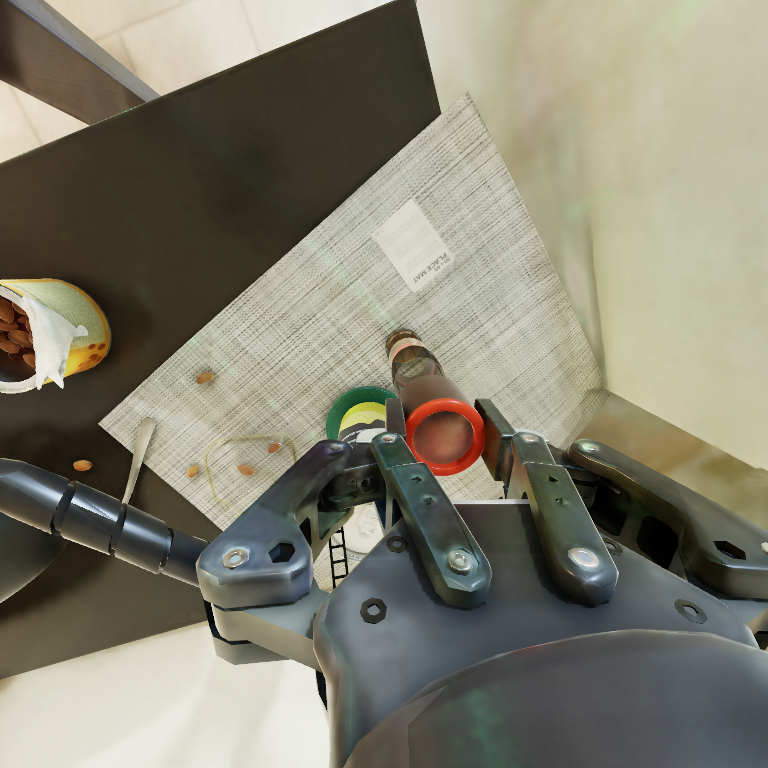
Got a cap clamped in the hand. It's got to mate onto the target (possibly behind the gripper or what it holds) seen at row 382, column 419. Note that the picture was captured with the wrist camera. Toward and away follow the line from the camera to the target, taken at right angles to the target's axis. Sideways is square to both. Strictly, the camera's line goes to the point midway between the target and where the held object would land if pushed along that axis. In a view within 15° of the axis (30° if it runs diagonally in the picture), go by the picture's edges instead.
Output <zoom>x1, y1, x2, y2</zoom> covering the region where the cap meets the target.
<zoom>380, 330, 520, 470</zoom>
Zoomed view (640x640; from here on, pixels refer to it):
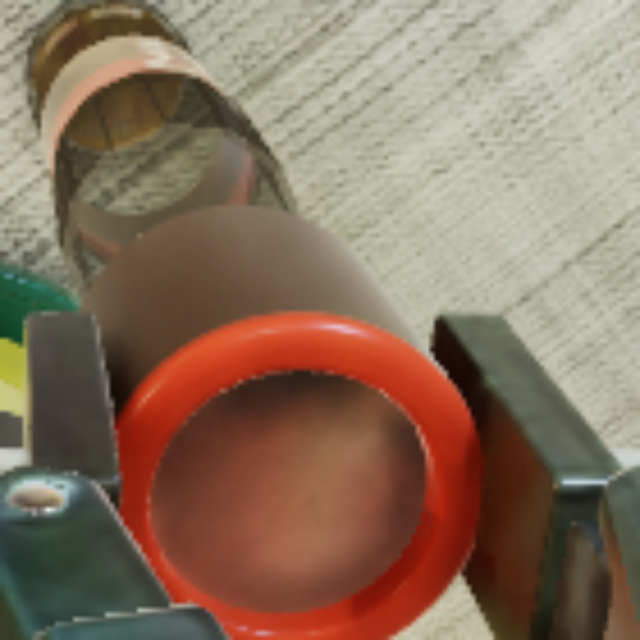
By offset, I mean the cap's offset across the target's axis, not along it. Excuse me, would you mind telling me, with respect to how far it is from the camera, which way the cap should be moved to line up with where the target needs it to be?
Nearer the camera
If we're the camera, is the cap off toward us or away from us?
away from us
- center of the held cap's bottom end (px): [230, 361]
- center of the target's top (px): [182, 241]
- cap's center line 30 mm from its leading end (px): [272, 478]
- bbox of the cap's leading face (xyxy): [67, 203, 393, 509]
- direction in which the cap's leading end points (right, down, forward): [-0.01, -0.32, 0.95]
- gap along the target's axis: 33 mm
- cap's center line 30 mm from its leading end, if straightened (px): [276, 477]
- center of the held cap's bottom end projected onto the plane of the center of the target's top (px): [194, 268]
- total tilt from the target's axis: 1°
